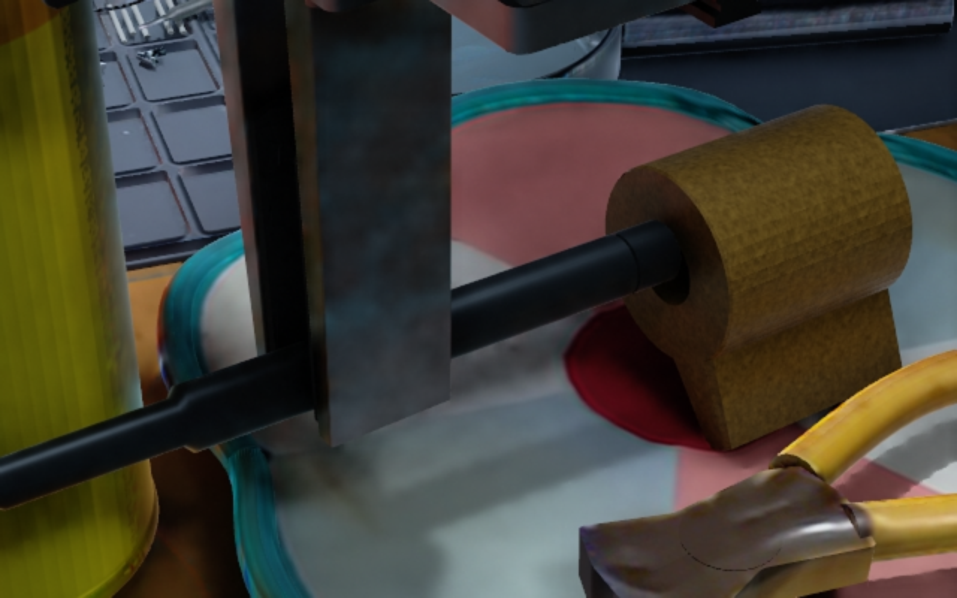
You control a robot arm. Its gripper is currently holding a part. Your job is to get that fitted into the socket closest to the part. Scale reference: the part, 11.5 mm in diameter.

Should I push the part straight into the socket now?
Not yet. Shift the part 3.2 mm down in the image and 3.4 mm farther from the camera. Then guide it straight in.
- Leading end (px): (663, 249)
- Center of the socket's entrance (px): (664, 266)
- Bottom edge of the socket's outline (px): (679, 305)
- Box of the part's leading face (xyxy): [644, 218, 682, 279]
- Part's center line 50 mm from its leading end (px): (433, 330)
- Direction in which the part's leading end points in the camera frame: [0.83, -0.29, 0.47]
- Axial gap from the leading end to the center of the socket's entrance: 1.1 mm
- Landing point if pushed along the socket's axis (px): (668, 247)
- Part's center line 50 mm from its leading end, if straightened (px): (432, 334)
